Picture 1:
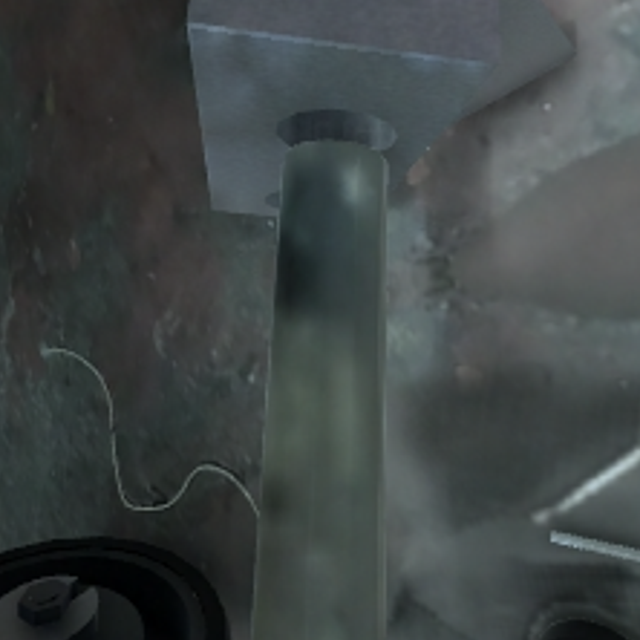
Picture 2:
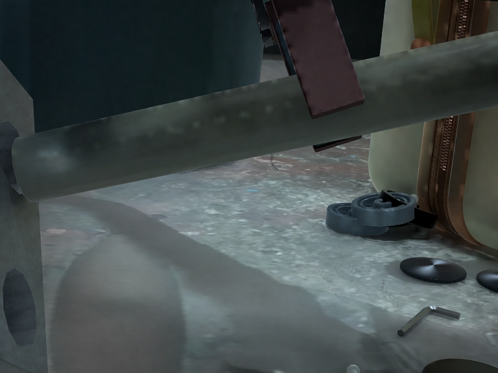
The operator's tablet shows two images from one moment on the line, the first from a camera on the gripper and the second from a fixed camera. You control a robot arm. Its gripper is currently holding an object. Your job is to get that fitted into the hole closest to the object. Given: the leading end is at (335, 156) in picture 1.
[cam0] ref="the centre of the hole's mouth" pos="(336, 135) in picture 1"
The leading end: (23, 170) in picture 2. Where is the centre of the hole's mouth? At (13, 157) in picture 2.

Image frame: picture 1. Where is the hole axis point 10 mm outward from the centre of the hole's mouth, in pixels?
(334, 172)
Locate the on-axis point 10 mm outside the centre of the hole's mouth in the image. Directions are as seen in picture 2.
(37, 152)
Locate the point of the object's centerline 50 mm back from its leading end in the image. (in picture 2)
(141, 144)
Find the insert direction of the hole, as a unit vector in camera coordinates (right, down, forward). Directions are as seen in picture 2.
[-0.98, 0.21, 0.08]
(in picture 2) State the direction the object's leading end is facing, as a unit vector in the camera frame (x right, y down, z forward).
[-0.98, 0.21, 0.08]
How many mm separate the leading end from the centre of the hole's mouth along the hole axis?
3 mm
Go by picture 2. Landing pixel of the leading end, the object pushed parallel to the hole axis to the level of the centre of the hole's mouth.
(15, 171)
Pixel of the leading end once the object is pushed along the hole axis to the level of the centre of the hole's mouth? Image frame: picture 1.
(335, 144)
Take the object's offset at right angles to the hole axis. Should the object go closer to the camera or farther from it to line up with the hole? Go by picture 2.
Farther
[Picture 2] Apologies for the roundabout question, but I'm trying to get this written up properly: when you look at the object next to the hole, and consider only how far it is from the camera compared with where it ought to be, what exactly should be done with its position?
Move it farther from the camera
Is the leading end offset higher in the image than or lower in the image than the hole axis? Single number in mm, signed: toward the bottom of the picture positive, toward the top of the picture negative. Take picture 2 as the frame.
6
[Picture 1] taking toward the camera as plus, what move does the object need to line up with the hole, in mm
+6 mm
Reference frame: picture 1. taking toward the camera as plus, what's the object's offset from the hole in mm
-6 mm
